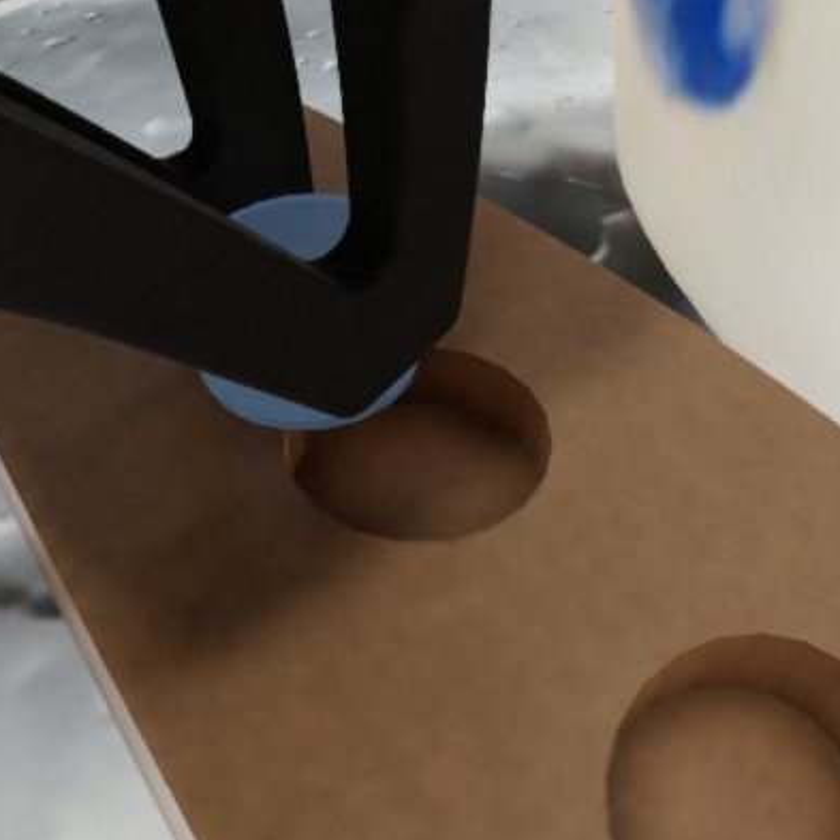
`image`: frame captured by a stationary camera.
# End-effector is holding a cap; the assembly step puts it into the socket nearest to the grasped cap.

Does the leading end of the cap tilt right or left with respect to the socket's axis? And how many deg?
Right, 0.7°
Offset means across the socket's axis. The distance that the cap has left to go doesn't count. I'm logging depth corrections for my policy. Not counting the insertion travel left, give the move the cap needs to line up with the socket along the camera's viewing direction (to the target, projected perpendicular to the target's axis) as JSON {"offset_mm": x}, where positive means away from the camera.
{"offset_mm": -10.7}
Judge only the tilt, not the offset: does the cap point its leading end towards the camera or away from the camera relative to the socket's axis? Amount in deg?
Towards, 0.8°
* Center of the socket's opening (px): (418, 433)
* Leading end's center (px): (310, 354)
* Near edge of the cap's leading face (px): (306, 434)
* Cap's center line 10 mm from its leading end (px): (302, 271)
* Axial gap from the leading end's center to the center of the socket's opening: 0.9 mm
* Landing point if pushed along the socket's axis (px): (311, 361)
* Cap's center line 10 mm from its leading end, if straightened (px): (304, 271)
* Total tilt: 1.0°
